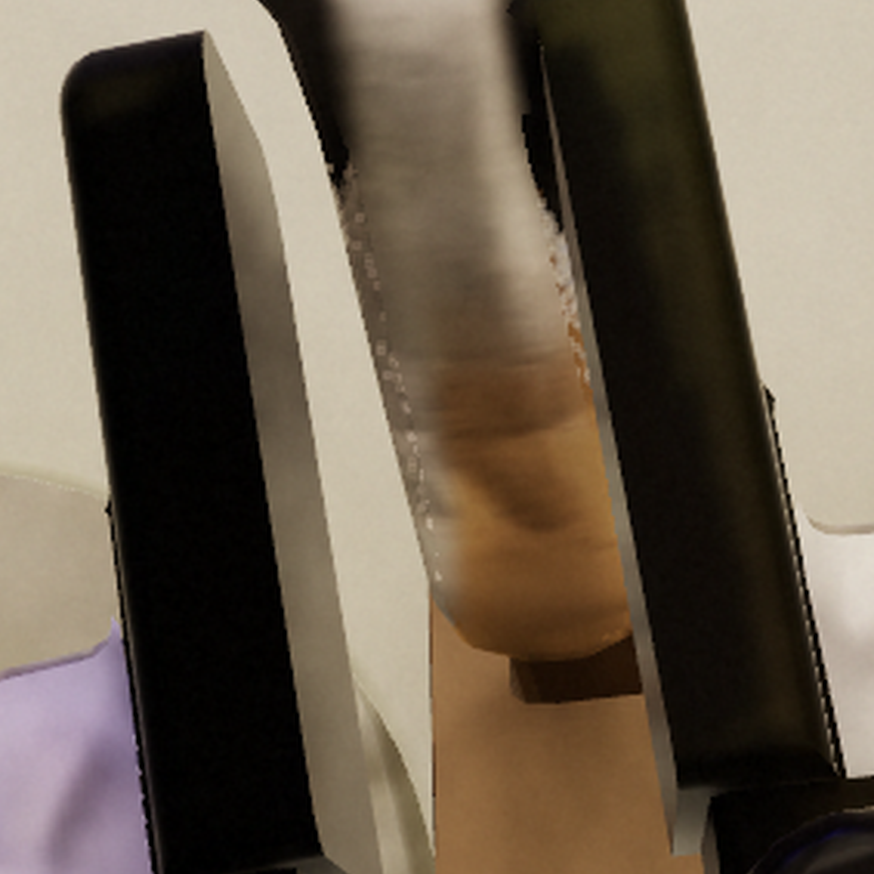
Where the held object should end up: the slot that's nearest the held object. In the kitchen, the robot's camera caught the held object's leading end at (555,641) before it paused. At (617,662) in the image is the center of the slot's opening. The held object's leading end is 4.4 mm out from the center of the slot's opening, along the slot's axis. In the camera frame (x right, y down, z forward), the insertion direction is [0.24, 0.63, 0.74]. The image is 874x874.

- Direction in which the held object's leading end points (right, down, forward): [0.15, 0.37, 0.92]
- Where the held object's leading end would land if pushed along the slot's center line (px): (564,671)
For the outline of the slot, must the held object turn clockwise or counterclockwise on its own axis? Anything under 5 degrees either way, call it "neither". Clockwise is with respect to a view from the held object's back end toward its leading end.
neither
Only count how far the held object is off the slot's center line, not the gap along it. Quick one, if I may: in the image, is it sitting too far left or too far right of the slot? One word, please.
left
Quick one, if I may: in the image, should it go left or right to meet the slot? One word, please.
right
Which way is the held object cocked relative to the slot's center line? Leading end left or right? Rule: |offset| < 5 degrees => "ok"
ok
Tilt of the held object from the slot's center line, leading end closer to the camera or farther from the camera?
Farther
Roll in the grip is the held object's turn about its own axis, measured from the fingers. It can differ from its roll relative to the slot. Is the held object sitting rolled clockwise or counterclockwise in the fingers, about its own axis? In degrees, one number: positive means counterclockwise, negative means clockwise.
-3
